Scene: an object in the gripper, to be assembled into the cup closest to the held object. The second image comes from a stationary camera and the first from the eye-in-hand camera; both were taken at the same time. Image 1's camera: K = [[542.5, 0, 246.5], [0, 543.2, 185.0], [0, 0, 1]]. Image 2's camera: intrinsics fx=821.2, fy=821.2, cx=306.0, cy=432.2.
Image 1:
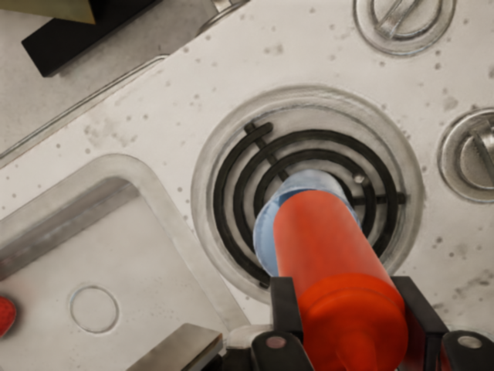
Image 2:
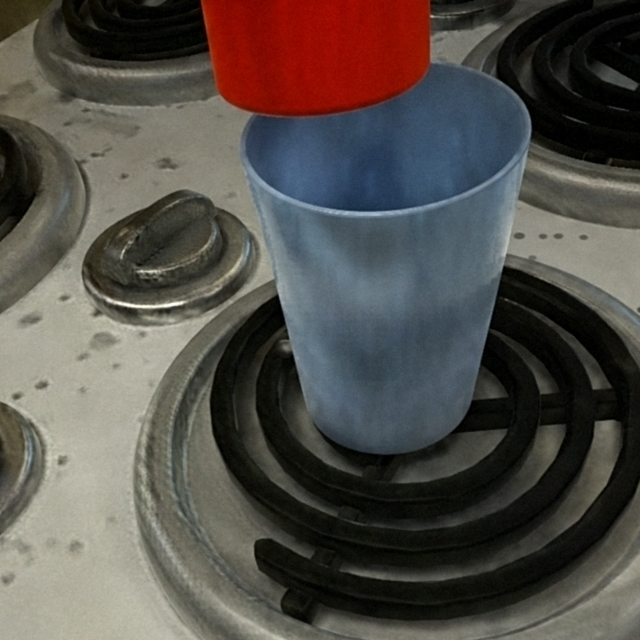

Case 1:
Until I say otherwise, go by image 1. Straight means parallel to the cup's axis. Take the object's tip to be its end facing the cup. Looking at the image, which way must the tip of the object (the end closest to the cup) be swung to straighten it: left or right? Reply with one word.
right
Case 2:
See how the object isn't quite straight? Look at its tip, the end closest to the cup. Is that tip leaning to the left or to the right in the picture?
Left
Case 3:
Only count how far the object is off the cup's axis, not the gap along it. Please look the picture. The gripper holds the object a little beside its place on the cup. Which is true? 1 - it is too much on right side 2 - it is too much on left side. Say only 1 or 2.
1
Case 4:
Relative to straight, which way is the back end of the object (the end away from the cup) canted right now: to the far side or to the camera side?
Far side
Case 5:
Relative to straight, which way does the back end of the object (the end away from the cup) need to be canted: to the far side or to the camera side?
Camera side
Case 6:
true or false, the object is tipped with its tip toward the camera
true
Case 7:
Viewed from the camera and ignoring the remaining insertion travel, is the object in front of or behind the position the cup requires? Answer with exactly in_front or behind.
in_front
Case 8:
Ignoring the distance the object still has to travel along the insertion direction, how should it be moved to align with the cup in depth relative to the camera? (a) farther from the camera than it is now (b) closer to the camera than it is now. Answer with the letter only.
a
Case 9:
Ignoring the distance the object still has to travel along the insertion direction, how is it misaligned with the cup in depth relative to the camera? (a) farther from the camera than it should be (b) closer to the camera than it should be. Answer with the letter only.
b
